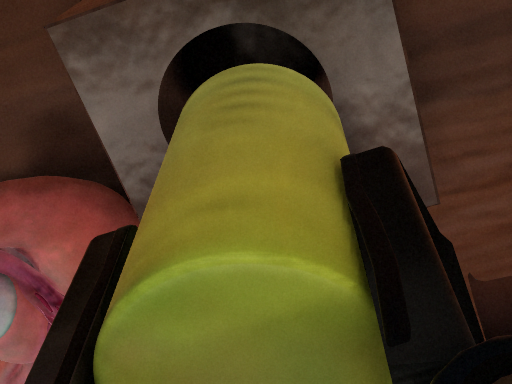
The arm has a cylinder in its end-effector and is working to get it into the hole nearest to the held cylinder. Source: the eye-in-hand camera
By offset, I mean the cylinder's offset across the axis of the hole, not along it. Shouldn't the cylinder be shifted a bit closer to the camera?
Yes
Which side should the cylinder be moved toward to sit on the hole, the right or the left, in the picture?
left
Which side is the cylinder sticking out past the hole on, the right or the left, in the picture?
right
